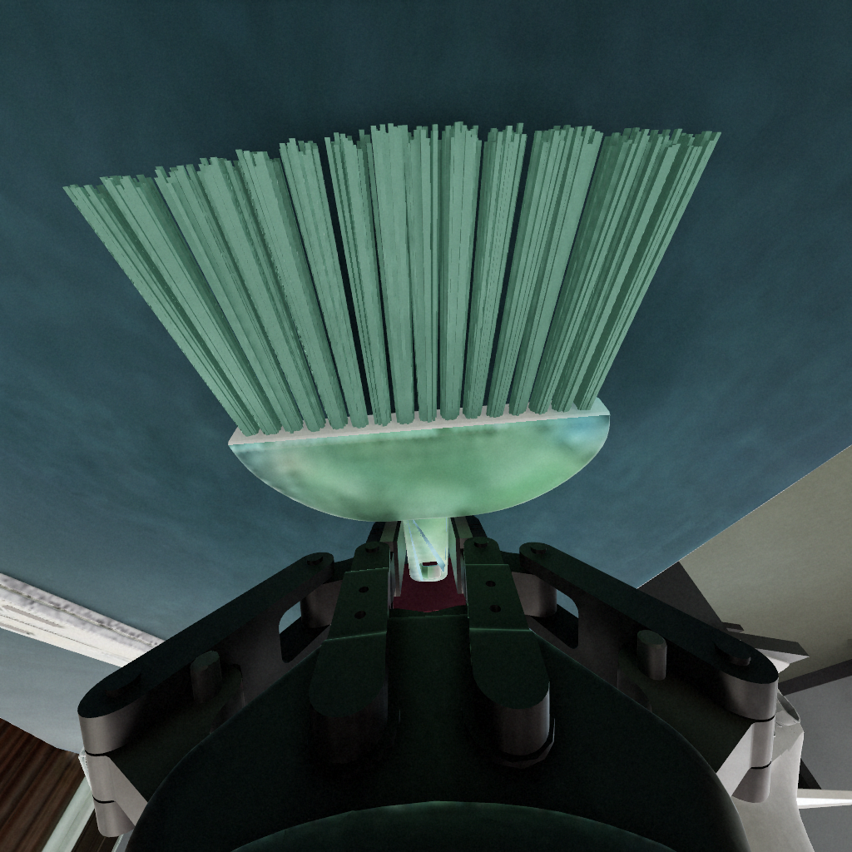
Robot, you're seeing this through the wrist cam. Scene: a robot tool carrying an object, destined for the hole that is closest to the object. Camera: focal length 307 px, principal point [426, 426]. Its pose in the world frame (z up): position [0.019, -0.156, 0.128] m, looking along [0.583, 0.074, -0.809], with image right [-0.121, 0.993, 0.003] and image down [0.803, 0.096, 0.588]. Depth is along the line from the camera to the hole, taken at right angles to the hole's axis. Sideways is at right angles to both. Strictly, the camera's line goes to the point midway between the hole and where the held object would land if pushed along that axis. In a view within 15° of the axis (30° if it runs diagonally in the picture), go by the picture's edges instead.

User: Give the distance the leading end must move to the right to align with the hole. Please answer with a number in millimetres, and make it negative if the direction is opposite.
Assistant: -17.0

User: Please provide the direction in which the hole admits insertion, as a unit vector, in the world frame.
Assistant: [0.94, 0.34, 0.00]

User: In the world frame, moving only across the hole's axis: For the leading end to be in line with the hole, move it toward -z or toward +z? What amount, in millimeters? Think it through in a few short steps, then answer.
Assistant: Move to the right ≈ -17.0 mm, along [-0.31, 0.84, -0.44]
Move away from the viewer ≈ -4.9 mm, along [0.15, -0.42, -0.90]
z: -17.0 × -0.44 + -4.9 × -0.9 = 11.9 mm
Final answer: 11.9 mm +z

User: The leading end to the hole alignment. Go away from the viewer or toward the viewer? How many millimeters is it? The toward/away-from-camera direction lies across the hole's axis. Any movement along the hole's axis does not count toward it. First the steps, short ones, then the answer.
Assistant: Leading end at [429, 574], hole at [421, 623]
Gap along the axis ≈ 35.5 mm
Pushed straight in, it lands at [440, 601]
Its miss has a component of 7.6 px away from the viewer
Scale that way ≈ 1.55 px/mm
Offset = 7.6 / 1.55 = 4.9 mm
Final answer: 4.9 mm toward

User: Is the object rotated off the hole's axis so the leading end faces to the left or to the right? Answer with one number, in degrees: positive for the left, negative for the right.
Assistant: 7

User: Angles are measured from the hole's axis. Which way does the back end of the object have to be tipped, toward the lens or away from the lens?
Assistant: Away from the lens

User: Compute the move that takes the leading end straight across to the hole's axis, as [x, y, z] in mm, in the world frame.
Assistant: [4.5, -12.3, 11.9]

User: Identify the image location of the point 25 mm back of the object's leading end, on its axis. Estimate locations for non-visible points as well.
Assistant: [428, 555]

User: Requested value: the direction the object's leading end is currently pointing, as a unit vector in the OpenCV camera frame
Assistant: [0.03, 0.74, 0.67]

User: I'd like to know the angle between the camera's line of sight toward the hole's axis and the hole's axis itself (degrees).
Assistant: 25

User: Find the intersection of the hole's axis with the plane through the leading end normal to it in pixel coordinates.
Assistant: [407, 597]

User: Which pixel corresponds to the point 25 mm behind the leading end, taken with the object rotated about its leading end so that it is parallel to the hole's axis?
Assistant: [419, 552]

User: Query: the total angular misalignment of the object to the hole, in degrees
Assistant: 13
